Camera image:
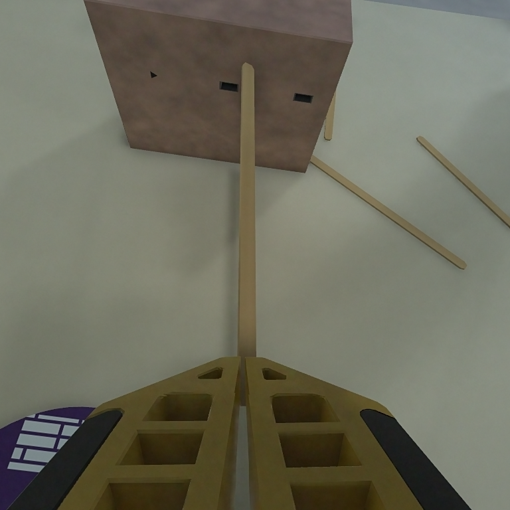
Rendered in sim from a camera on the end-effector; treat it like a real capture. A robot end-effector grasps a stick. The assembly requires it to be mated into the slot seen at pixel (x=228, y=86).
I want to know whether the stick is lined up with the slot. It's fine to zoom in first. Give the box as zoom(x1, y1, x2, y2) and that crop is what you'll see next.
zoom(190, 0, 360, 170)
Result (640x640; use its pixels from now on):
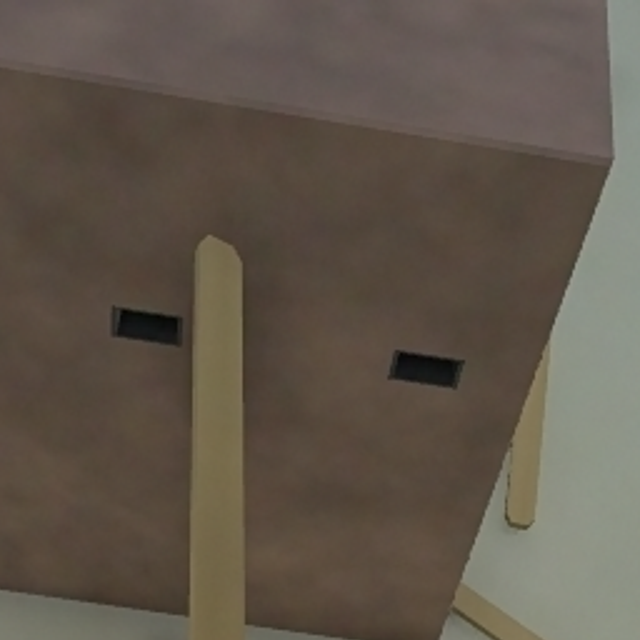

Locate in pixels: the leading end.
(218, 244)

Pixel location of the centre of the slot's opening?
(146, 326)

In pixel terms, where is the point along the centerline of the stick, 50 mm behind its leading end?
(217, 575)

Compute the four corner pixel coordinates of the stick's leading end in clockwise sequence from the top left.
(202, 232), (238, 248), (233, 257), (197, 241)

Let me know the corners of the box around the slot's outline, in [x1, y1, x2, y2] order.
[116, 308, 178, 344]

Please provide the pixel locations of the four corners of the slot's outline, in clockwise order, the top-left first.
(116, 308), (178, 318), (176, 344), (116, 334)

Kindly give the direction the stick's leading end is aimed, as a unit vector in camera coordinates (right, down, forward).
[-0.01, -0.91, 0.42]

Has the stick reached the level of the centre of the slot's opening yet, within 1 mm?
No

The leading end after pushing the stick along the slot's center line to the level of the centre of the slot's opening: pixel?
(225, 198)

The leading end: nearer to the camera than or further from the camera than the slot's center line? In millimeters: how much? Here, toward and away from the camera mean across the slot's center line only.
Nearer, 20 mm

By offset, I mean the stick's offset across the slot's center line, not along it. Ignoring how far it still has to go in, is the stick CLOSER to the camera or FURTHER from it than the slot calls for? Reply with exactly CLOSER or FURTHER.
CLOSER

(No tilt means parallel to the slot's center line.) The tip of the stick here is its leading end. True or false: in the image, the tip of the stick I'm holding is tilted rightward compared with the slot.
False

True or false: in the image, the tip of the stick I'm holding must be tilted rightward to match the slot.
True

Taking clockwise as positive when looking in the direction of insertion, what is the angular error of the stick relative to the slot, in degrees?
21°

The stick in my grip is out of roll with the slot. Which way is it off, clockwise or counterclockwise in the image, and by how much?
Clockwise, by 21°.
